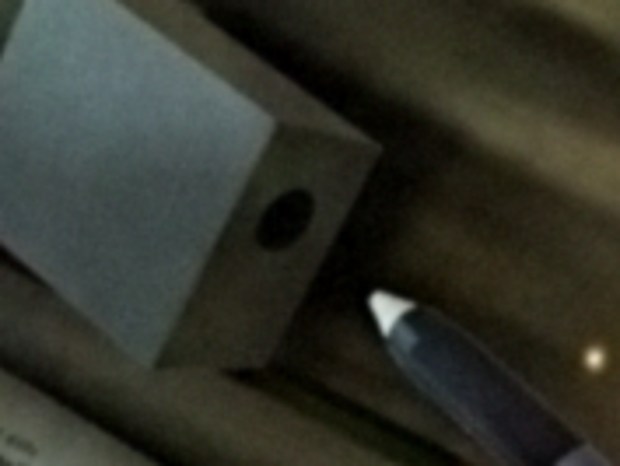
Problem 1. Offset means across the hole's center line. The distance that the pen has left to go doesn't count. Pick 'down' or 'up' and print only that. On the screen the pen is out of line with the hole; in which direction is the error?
down
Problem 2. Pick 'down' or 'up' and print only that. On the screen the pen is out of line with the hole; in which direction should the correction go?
up
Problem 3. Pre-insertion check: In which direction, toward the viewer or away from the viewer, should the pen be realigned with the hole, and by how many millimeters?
Toward the viewer, 2.2 mm
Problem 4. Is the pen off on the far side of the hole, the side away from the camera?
Yes
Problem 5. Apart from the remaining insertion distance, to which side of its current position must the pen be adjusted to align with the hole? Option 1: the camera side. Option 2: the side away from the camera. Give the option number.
1
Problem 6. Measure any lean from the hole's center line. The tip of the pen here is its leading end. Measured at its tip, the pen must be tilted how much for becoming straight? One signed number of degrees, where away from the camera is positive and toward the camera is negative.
-2°
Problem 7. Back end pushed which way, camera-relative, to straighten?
Away from the camera.
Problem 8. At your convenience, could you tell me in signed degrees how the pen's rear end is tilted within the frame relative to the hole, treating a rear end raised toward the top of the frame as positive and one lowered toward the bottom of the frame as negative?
-4°
